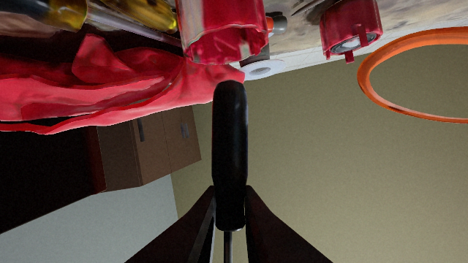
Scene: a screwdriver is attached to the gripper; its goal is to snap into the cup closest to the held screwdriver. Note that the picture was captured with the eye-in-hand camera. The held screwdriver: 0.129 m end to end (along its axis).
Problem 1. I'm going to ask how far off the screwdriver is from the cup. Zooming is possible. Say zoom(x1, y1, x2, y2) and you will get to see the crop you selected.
zoom(70, 0, 330, 260)
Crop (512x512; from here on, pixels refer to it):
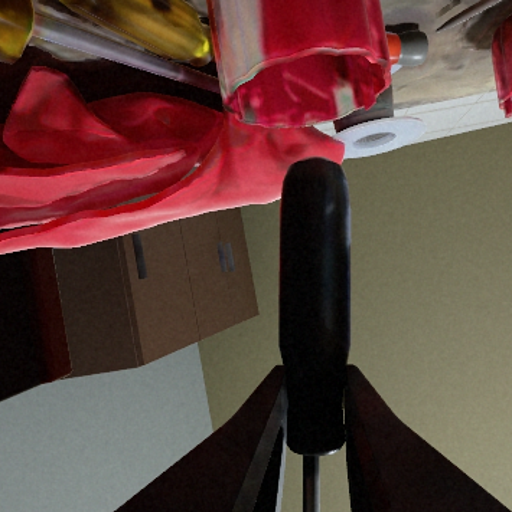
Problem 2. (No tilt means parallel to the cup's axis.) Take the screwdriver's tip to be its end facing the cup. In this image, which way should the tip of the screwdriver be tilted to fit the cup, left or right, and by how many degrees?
Left, 10 degrees
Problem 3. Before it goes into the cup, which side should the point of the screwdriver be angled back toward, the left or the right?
It should be angled back toward the left.
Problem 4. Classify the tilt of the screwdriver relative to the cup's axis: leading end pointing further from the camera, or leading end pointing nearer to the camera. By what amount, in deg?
6° further
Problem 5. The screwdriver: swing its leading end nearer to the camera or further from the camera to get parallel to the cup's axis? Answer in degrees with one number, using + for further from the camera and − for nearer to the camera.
-6
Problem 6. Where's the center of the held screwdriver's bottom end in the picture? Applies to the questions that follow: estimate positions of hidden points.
[315, 161]
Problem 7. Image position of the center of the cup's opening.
[309, 96]
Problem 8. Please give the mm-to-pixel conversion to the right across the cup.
3.3
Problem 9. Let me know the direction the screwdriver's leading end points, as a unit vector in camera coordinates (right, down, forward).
[0.00, -0.99, 0.12]
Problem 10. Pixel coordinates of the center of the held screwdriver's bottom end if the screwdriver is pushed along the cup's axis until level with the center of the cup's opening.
[303, 96]
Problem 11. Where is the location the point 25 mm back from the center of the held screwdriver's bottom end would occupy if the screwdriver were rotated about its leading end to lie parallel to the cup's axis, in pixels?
[330, 244]
